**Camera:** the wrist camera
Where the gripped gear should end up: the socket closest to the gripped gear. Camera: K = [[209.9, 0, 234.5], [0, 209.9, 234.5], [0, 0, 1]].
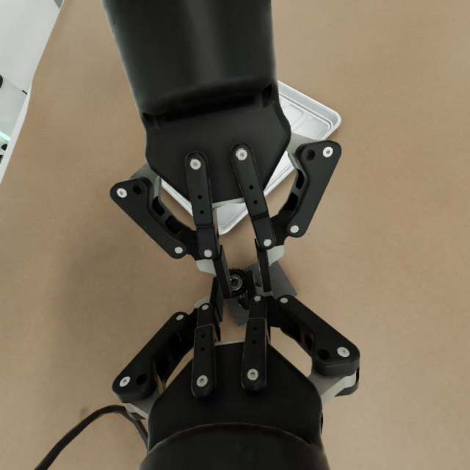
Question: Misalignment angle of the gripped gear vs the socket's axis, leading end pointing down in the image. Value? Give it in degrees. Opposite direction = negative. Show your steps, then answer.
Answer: Leading end at (236, 284)
10 mm back along its center line: (234, 282)
If it were straight, that would be at (234, 283)
The difference has a component of 0.9 px up in the image
At about 1.08 px/mm, that's 0.9 / 1.08 = 0.8 mm
Its top leans asin(0.8 / 10) = 5° that way, so its leading end points down in the image
Final answer: 5
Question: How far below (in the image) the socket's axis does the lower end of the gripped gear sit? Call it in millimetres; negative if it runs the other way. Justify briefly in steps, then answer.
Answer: Leading end at (236, 284), socket at (250, 294)
Gap along the axis ≈ 13.4 mm
Pushed straight in, it lands at (237, 286)
Its miss has a component of 8.8 px up in the image
Scale that way ≈ 0.99 px/mm
Offset = 8.8 / 0.99 = 8.9 mm
Final answer: -8.9
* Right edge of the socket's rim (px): (265, 294)
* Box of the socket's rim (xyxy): [235, 280, 265, 310]
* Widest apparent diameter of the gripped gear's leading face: 29 px
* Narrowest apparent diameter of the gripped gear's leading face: 28 px
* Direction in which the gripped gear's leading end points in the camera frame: [0.15, 0.41, 0.90]
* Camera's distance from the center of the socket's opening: 22.5 cm
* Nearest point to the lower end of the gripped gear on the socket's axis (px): (249, 293)
